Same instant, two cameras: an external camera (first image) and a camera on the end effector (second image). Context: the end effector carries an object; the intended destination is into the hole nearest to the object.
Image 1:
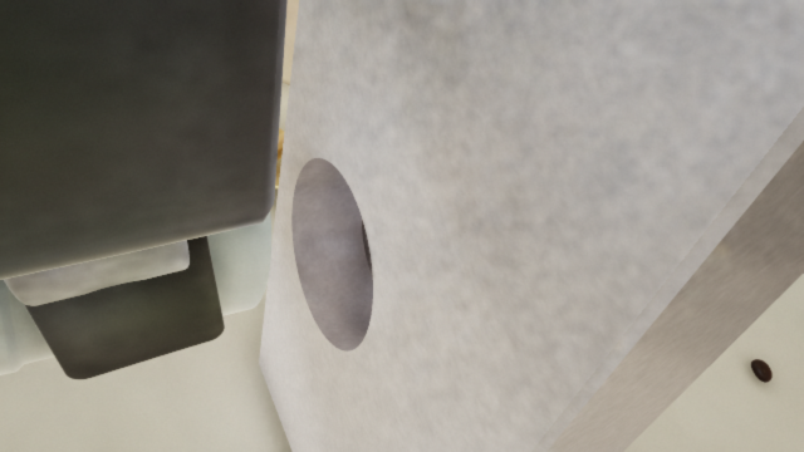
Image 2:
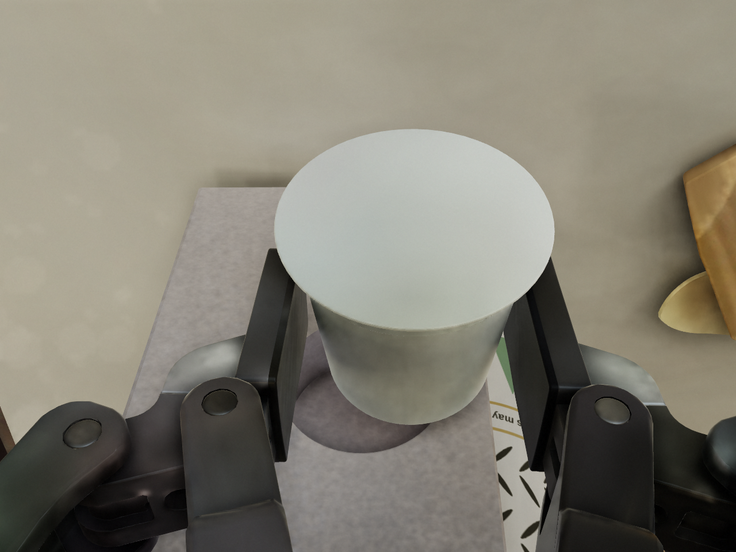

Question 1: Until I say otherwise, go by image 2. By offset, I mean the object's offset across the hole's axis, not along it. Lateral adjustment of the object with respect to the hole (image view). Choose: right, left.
Left
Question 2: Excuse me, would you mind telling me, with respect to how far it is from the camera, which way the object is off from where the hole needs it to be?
Too near the camera
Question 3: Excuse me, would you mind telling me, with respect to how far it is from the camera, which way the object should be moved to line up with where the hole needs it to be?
Farther from the camera
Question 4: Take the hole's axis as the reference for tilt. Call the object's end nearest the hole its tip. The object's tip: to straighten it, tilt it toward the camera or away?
Toward, by 5°.
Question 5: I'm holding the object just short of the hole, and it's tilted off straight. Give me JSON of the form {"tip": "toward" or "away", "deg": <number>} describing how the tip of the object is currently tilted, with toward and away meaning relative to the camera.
{"tip": "away", "deg": 5}
